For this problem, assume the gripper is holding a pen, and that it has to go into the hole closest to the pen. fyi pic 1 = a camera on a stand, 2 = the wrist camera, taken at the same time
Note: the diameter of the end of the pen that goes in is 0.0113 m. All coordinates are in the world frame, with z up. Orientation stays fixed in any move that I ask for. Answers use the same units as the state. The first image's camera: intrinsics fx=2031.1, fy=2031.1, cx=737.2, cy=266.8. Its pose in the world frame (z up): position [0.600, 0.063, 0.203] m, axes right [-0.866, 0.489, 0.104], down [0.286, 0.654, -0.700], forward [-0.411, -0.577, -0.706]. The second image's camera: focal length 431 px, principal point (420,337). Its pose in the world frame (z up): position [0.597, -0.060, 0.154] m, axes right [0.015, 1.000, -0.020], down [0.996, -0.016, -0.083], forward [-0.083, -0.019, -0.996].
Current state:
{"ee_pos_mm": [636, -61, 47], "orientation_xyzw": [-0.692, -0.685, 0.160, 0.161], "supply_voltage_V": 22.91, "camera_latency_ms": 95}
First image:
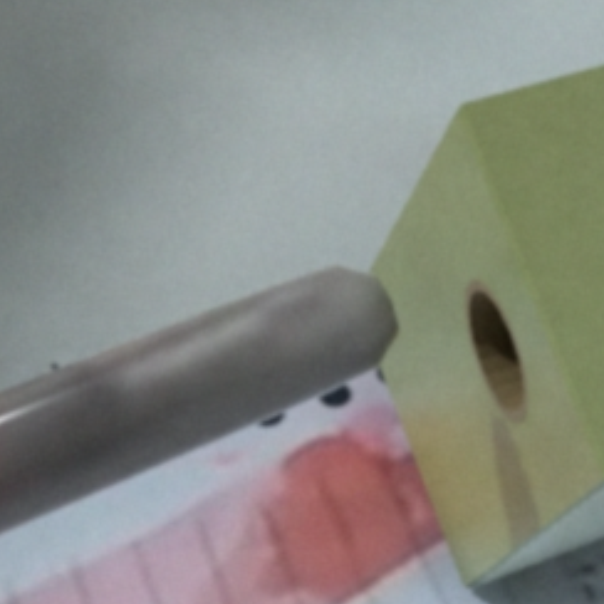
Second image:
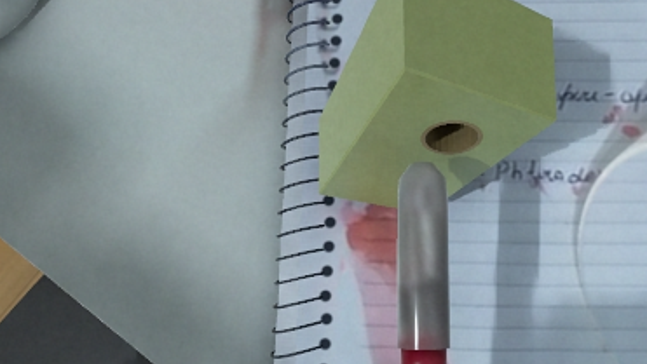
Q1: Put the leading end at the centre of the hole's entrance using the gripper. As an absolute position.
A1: [628, -54, 43]
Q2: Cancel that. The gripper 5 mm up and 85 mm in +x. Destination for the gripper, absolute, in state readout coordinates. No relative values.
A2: [721, -61, 52]
